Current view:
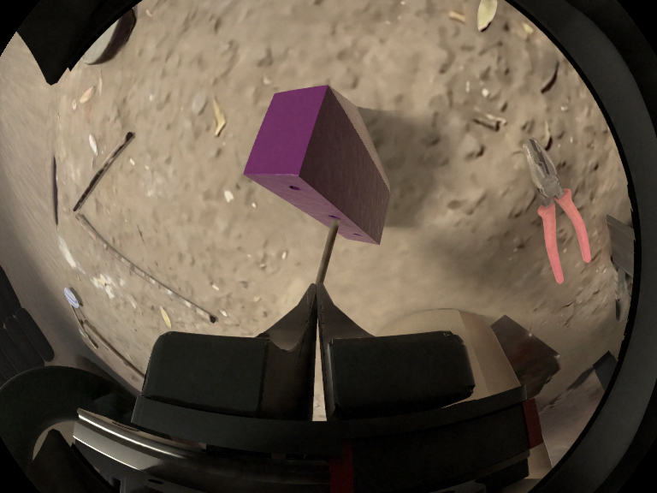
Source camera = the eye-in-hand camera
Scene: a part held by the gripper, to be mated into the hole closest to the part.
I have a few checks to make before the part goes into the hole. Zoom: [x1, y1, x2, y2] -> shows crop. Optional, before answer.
[290, 190, 390, 290]
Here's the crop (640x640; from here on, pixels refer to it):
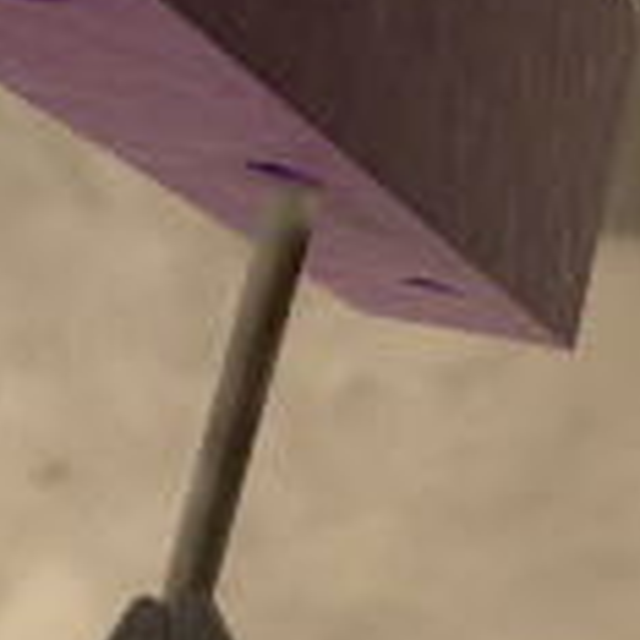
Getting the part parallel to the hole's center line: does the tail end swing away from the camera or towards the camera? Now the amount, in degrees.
Towards, 9°
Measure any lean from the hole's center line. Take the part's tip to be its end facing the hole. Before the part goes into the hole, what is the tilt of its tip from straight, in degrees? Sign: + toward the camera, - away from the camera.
+9°
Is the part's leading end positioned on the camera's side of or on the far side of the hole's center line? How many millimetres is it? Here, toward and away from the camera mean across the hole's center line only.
Hard to tell from this view: probably between 6 mm to the camera's side and 4 mm to the far side. I'd look again from closer, or from another side.
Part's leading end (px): [296, 192]
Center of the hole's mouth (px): [278, 171]
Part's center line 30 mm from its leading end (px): [210, 508]
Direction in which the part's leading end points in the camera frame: [0.26, -0.96, -0.05]
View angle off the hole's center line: 78°
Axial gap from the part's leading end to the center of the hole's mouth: 1 mm
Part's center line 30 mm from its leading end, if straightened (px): [216, 513]
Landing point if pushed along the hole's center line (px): [299, 182]
